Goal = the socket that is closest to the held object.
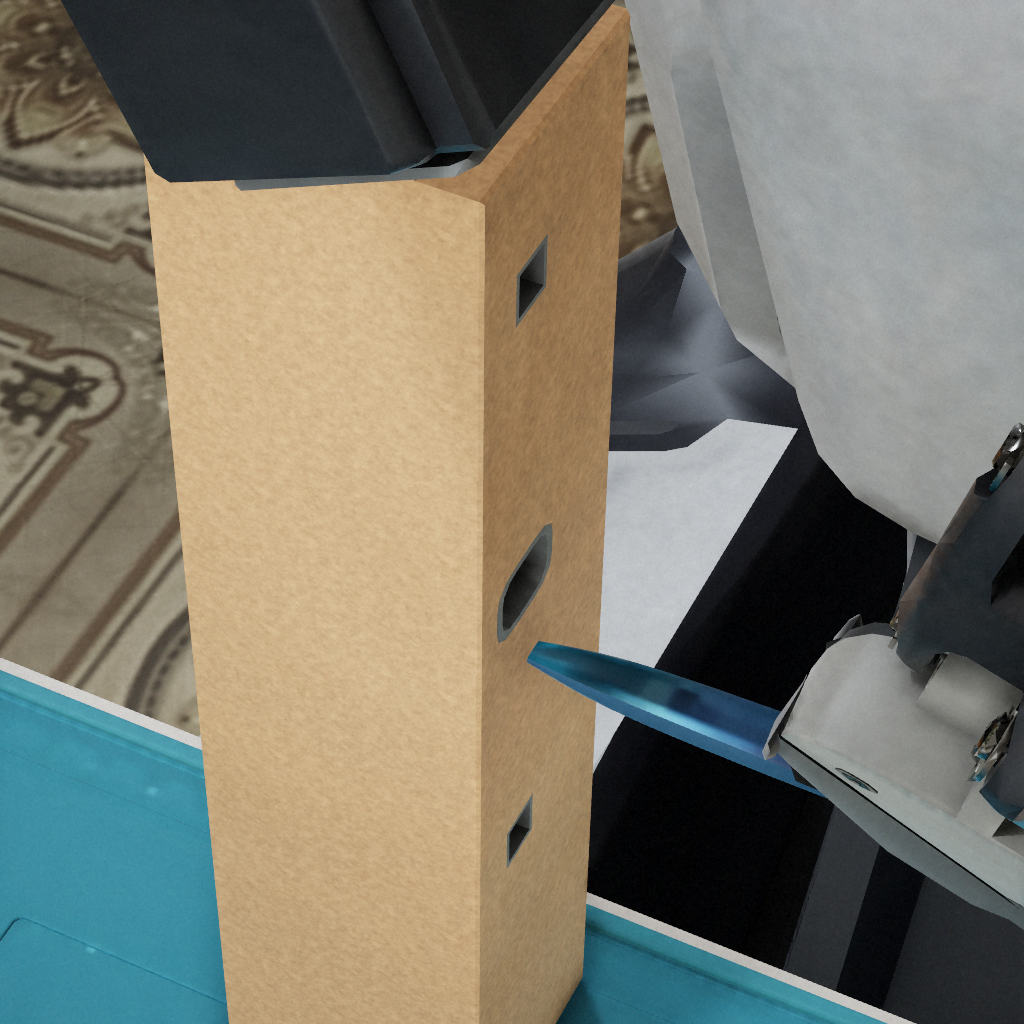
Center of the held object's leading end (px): [533, 651]
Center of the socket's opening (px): [525, 582]
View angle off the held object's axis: 74°
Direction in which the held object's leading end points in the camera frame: [-0.90, -0.33, 0.31]
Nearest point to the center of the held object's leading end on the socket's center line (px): [552, 592]
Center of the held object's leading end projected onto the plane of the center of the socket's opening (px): [505, 641]
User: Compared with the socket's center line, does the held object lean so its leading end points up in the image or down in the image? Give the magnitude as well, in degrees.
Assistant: 0°
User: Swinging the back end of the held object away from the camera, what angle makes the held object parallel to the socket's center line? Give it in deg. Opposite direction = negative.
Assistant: 1
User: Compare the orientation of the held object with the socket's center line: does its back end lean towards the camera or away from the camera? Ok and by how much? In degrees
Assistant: Towards, 1°
